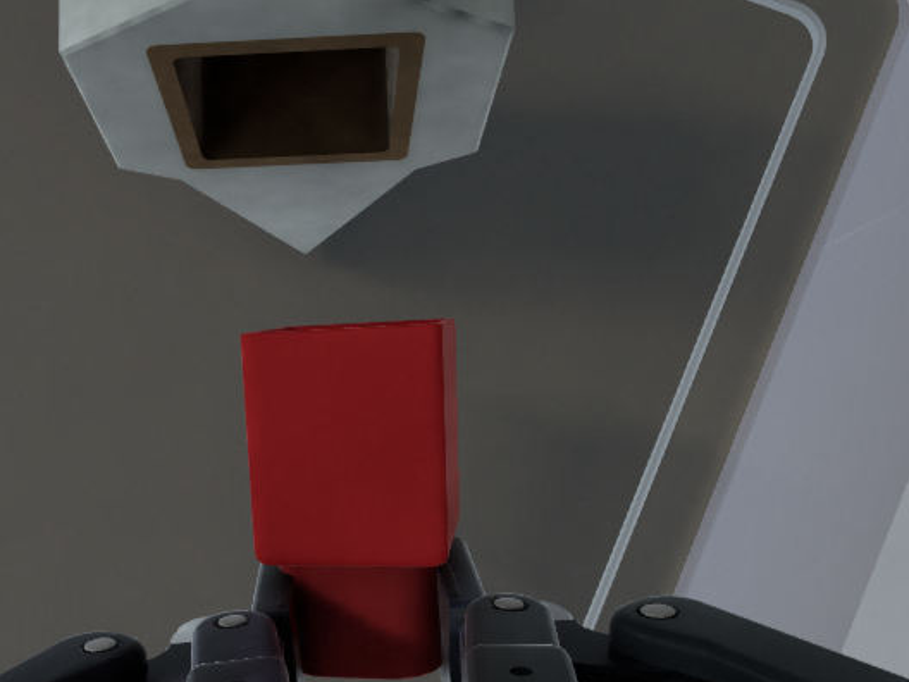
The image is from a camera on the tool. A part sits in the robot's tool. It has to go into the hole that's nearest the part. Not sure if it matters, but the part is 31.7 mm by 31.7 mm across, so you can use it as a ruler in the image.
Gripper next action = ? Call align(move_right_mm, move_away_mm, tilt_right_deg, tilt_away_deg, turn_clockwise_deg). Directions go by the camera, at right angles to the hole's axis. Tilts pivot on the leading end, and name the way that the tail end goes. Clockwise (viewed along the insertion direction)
align(-9.7, 0.8, -1, -17, 11)

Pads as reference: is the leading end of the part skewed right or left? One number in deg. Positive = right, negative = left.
1.1

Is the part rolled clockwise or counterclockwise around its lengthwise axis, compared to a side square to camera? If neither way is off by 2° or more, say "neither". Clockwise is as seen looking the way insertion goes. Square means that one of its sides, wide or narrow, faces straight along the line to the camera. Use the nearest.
counterclockwise

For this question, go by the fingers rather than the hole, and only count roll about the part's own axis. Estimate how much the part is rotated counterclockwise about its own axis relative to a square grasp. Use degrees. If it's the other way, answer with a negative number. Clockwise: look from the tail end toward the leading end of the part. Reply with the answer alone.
10.5

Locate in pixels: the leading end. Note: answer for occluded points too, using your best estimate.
(354, 325)

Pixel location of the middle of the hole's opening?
(291, 109)

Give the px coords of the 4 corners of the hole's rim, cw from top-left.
(171, 58), (400, 46), (388, 151), (203, 160)

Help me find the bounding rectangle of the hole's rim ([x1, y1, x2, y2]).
[171, 46, 400, 160]

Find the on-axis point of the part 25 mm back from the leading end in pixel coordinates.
(360, 471)

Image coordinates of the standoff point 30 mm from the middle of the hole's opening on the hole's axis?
(295, 276)

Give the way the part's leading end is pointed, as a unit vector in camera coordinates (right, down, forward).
[-0.06, -0.98, -0.19]

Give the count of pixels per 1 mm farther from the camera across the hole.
2.9

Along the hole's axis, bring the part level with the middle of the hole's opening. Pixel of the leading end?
(347, 104)

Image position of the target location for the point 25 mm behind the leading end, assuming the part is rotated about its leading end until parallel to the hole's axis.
(358, 472)

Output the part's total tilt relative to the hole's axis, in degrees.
17.4
